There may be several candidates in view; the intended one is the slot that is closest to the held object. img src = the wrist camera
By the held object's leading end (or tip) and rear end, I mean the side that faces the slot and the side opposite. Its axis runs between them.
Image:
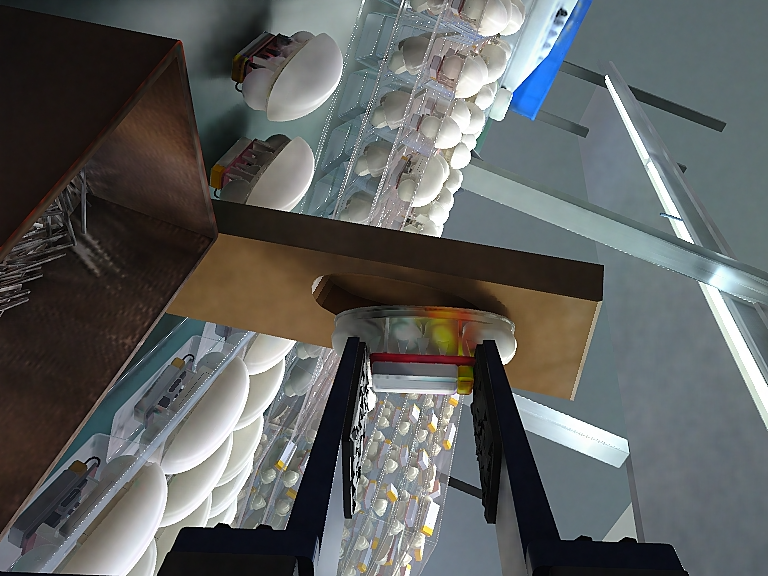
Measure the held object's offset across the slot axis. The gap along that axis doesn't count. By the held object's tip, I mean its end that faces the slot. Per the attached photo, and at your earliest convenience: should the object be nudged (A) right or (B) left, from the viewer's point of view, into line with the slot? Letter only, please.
B
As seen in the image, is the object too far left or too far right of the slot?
Too far right
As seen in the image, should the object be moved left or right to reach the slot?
Left
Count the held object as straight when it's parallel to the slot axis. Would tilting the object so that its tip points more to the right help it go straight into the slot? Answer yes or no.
yes
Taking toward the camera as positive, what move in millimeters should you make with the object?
-5.2 mm
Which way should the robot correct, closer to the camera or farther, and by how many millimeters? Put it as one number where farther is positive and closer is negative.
+5.2 mm
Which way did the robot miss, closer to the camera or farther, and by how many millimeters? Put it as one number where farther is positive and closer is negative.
-5.2 mm
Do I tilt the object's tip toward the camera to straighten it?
No.
